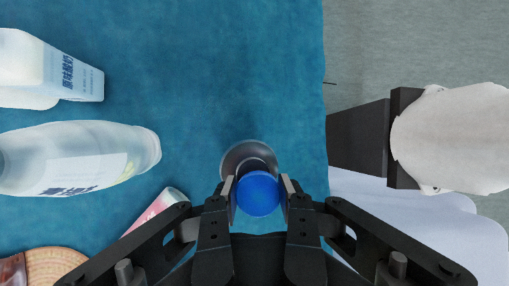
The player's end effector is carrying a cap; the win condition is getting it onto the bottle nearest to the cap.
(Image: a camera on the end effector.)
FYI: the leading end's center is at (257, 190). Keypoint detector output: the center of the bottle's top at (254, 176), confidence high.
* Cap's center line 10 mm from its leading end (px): (258, 194)
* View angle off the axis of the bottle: 12°
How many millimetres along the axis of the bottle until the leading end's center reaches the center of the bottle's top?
Hard to tell when looking along the axis: roughly 0 to 17 mm. A side view would settle it.
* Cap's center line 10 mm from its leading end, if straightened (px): (259, 193)
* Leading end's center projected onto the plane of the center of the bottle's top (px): (257, 189)
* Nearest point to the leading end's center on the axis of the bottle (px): (254, 176)
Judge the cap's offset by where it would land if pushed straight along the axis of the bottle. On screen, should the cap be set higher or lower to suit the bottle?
higher
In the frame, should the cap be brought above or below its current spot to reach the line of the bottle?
Above
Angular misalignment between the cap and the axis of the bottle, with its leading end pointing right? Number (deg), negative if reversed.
7
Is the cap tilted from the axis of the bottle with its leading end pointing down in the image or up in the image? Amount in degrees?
1° up
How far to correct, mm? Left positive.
2.7 mm
